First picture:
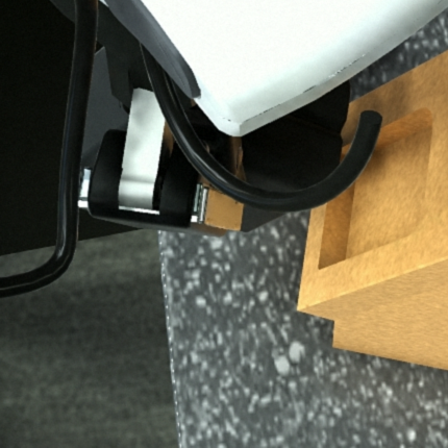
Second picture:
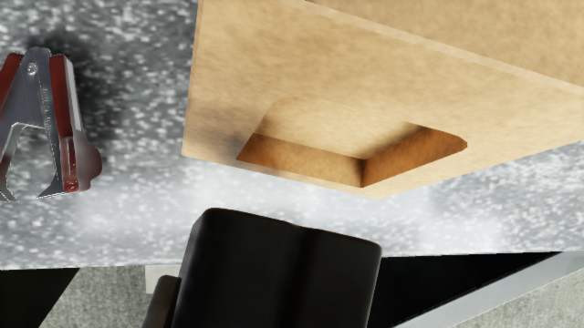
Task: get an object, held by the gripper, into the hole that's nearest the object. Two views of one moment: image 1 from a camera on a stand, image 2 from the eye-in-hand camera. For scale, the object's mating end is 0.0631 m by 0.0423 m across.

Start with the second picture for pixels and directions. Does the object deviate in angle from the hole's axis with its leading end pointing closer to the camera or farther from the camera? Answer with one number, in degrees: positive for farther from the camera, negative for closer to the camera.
-1
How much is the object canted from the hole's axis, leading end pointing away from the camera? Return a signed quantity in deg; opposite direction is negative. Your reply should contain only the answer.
-1
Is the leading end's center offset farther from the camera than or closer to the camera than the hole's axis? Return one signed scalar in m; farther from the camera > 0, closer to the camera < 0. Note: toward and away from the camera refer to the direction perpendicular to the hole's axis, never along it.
0.0114
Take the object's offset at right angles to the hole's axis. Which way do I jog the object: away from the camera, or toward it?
toward
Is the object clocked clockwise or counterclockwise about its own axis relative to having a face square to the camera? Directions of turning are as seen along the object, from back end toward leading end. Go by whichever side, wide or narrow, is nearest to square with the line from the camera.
Clockwise
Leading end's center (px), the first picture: (300, 155)
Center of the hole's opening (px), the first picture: (374, 188)
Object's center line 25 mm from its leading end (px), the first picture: (233, 132)
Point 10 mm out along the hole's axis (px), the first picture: (348, 180)
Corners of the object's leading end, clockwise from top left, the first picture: (268, 122), (356, 70), (337, 192), (248, 234)
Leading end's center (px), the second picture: (274, 230)
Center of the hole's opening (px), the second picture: (333, 152)
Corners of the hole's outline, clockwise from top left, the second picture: (282, 88), (484, 142), (361, 188), (235, 159)
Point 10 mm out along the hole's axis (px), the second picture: (327, 189)
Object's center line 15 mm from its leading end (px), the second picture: (262, 285)
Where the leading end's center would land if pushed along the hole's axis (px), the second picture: (287, 156)
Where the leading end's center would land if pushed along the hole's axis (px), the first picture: (356, 173)
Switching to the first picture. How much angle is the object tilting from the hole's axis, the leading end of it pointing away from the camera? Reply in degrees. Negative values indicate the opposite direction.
-1
